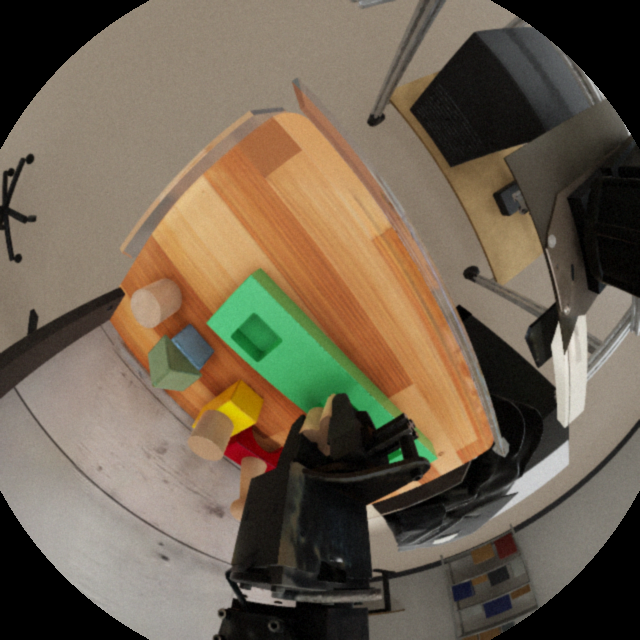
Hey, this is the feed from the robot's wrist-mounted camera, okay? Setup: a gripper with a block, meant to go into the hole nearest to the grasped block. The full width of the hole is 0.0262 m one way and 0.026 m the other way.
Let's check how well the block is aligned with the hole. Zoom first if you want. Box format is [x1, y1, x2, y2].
[270, 340, 400, 470]
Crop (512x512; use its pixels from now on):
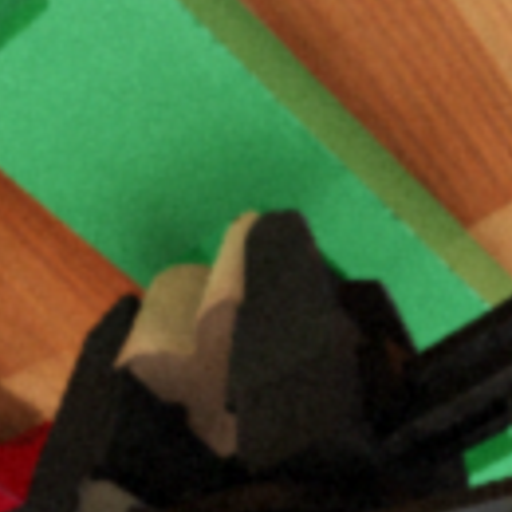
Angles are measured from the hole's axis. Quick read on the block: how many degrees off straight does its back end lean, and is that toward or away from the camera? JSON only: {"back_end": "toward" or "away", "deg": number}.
{"back_end": "toward", "deg": 10}
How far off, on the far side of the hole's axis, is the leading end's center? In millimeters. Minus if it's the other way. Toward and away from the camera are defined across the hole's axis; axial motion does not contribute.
-11.6
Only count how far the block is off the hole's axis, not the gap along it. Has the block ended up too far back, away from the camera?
No
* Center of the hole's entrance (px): [255, 274]
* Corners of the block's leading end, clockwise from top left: [146, 279], [254, 205], [351, 306], [241, 373]
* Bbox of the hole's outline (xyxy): [157, 199, 353, 340]
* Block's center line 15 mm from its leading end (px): [233, 346]
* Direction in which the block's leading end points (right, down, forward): [0.19, -0.21, 0.96]
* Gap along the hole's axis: 17.4 mm
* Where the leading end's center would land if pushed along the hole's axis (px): [247, 228]
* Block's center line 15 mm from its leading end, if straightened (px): [248, 359]
